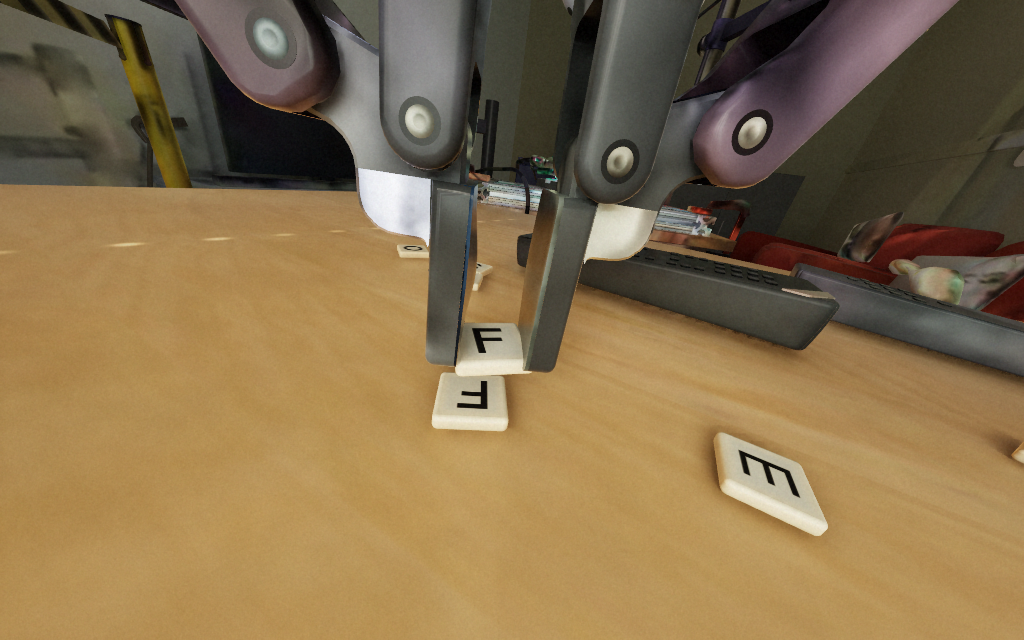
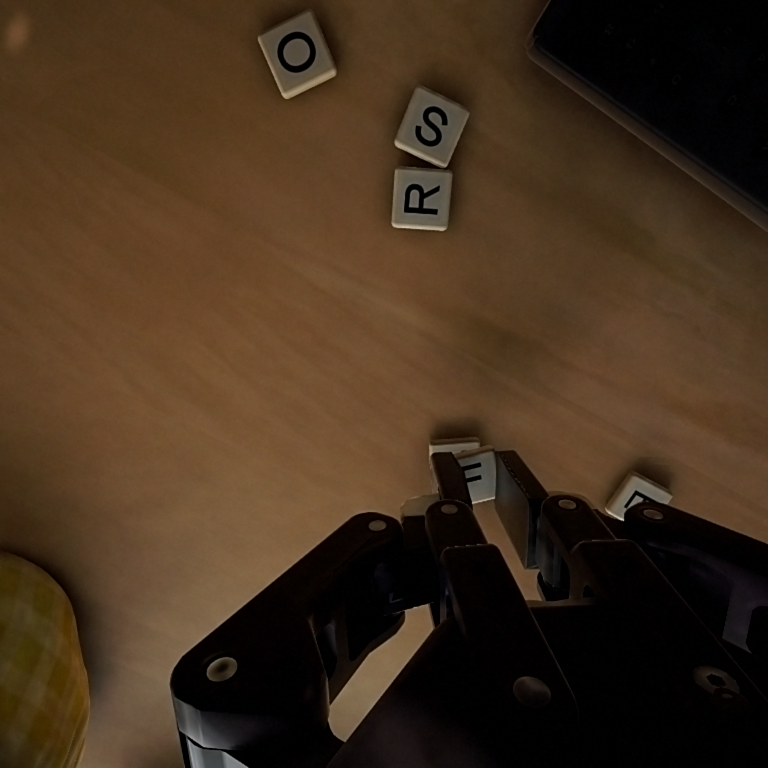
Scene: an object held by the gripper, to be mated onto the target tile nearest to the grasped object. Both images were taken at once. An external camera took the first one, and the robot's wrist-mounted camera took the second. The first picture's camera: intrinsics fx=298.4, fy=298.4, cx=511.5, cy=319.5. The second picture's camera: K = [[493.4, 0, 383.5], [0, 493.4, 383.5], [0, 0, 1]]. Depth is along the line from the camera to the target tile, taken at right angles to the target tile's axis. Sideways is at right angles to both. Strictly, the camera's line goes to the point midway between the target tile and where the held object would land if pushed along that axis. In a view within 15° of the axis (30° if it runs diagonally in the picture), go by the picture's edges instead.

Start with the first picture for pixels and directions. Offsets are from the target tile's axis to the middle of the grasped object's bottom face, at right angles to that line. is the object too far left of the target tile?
no
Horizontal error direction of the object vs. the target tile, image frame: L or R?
R
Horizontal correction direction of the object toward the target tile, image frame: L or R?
L
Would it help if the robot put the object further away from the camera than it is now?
No
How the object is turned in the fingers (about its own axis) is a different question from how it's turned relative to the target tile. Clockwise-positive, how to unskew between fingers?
+13°
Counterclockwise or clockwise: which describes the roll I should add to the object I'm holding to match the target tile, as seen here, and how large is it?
Clockwise, 10°.
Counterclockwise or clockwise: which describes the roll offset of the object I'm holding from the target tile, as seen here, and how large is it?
Counterclockwise, 10°.
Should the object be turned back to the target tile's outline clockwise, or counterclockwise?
clockwise
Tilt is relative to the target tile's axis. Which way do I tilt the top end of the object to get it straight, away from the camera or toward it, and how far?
Away from the camera, 2 degrees
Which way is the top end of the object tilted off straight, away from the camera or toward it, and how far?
Toward the camera, 2 degrees
